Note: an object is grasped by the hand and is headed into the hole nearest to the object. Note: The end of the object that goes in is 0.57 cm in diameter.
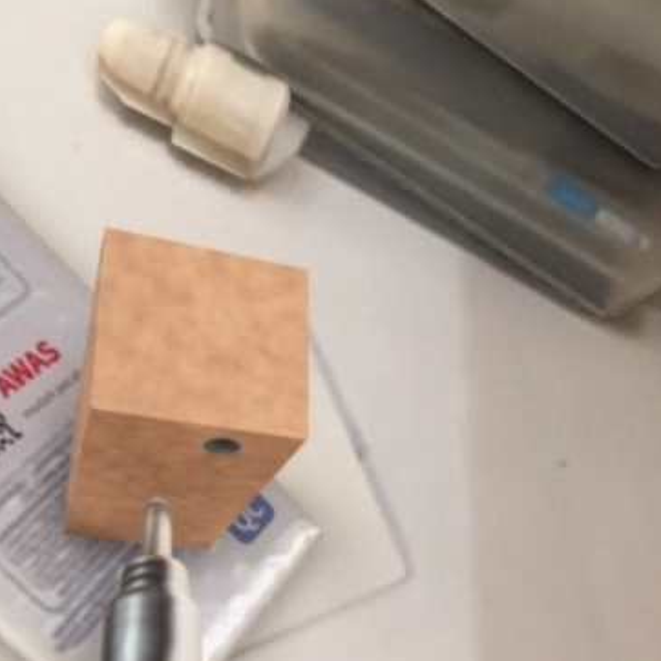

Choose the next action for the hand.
Swing the object's rear end 24° away from the camera, pivoting on its leading end. Move the object 11 mm right and 13 mm toward the camera. Then push it straight in.
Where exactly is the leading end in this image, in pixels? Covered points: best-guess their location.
[158, 506]
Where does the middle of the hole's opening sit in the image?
[221, 446]
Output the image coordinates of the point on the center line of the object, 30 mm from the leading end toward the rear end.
[152, 635]
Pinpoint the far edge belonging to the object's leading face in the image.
[158, 515]
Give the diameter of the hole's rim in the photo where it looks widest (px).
37 px
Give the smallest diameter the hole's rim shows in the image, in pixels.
15 px
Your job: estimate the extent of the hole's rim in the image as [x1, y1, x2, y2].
[203, 438, 240, 453]
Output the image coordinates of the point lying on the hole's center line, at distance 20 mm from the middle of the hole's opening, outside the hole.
[218, 551]
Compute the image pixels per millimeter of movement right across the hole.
5.5
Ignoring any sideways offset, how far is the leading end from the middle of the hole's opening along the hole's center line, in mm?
7 mm
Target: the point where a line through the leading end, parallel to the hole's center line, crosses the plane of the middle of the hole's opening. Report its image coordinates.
[160, 471]
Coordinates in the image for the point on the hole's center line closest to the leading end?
[220, 484]
